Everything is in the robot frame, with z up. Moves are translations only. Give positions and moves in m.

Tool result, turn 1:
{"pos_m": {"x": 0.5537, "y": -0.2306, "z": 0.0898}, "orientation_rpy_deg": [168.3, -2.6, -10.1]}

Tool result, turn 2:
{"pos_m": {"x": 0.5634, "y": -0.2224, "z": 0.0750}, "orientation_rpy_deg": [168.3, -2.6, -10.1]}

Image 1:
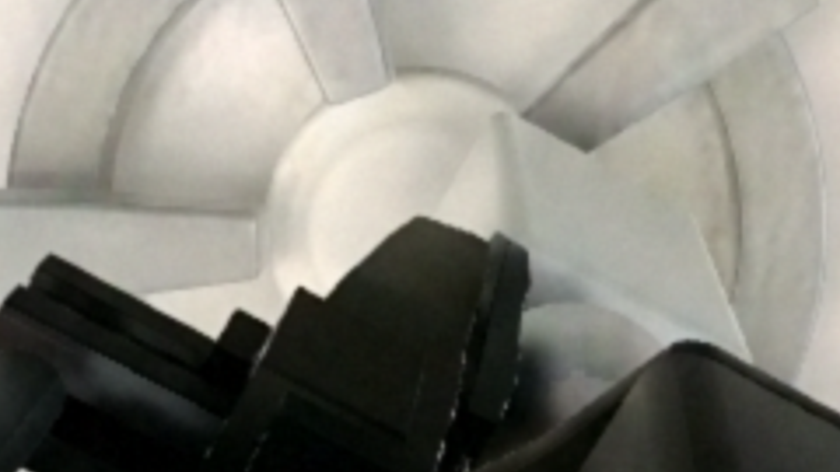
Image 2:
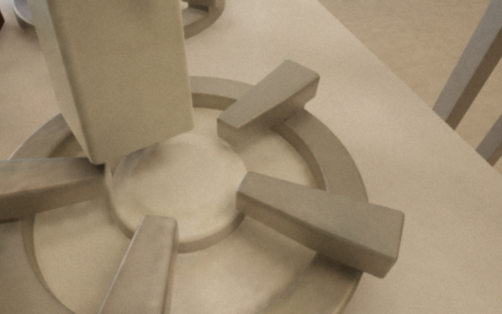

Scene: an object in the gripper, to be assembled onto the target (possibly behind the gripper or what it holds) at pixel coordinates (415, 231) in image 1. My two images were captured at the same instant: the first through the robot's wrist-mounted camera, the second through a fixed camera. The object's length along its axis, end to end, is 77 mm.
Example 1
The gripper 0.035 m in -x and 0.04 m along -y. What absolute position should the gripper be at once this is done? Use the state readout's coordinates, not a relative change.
{"x": 0.5284, "y": -0.2624, "z": 0.0750}
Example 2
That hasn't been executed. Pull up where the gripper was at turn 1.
{"x": 0.5537, "y": -0.2306, "z": 0.0898}
